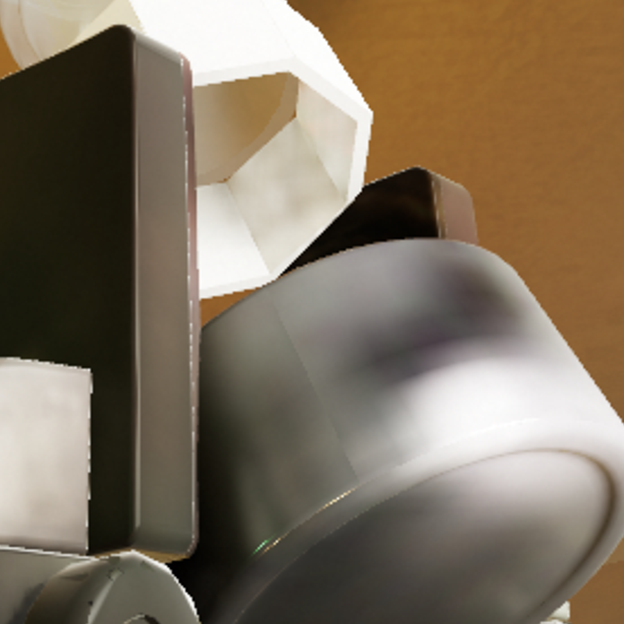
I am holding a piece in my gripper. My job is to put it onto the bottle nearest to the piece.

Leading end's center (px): (321, 394)
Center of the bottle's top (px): (223, 189)
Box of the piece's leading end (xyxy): [102, 231, 524, 535]
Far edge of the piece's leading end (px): (367, 491)
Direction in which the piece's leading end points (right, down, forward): [-0.36, -0.59, 0.72]
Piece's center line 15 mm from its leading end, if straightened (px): (402, 564)
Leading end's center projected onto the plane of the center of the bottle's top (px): (223, 187)
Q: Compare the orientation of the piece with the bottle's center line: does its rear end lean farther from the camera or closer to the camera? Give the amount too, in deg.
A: Farther, 4°
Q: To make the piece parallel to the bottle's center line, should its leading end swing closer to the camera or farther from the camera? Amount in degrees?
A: Farther, 4°
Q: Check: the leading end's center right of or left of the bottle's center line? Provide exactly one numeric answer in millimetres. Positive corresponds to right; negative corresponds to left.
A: 0.1
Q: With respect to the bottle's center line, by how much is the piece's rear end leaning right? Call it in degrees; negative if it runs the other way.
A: 1
